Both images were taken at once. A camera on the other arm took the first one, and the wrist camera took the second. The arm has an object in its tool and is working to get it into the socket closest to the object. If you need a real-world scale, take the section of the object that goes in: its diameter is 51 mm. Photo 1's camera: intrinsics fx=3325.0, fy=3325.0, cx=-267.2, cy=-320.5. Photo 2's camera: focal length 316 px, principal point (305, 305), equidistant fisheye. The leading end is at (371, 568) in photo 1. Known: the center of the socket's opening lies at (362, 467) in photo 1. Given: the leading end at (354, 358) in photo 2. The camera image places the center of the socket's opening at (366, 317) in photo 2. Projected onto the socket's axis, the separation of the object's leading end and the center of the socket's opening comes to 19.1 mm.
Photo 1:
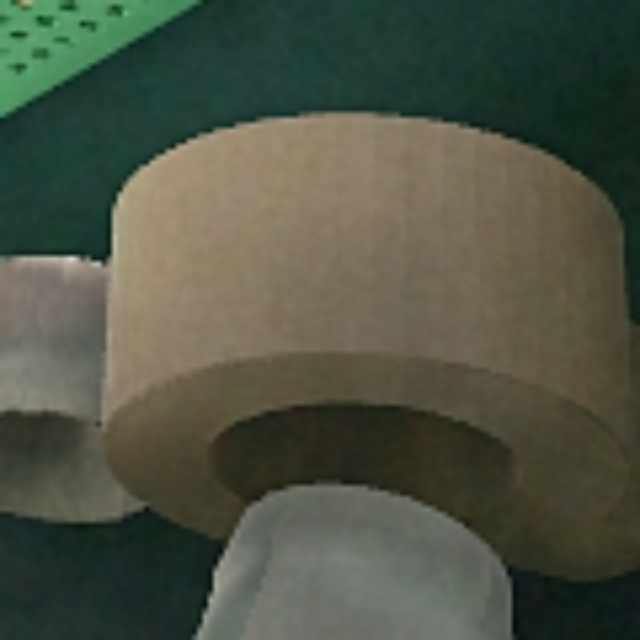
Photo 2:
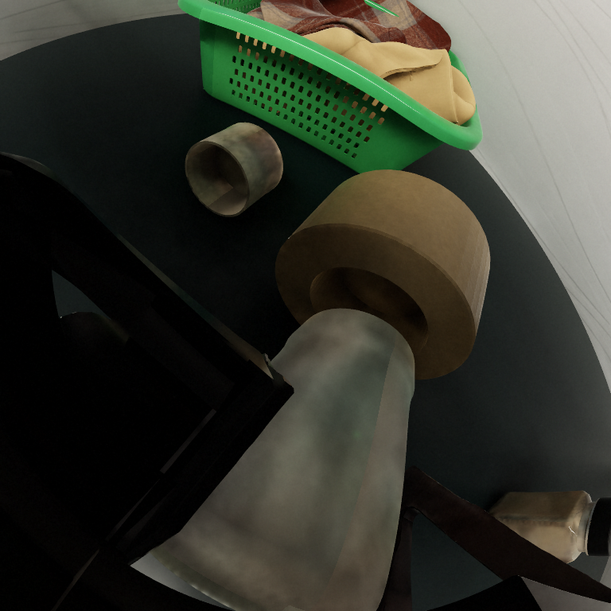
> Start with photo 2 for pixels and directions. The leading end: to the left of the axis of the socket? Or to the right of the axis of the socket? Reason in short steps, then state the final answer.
Leading end at (354, 358), socket at (366, 317)
Gap along the axis ≈ 19.1 mm
Pushed straight in, it lands at (374, 321)
Its miss has a component of 8.7 px to the right
Scale that way ≈ 2.44 px/mm
Offset = 8.7 / 2.44 = 3.6 mm
=> Right
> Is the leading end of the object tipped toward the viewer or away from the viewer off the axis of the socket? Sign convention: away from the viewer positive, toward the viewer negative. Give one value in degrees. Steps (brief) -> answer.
If it were straight, the object would be seen about 63° from end-on
It's seen about 48° from end-on
Its tail end leans 63 - 48 = 15° toward the viewer, so its leading end points away from the viewer
=> 15
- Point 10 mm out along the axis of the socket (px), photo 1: (362, 523)
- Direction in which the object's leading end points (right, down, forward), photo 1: [0.31, -0.66, 0.68]
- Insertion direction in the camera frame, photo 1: [0.12, -0.81, 0.58]
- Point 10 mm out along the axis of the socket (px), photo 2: (356, 336)
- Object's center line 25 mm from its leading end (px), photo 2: (330, 410)
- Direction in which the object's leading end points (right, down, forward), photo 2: [0.40, -0.57, 0.72]
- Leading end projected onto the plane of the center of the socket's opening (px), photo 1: (372, 460)
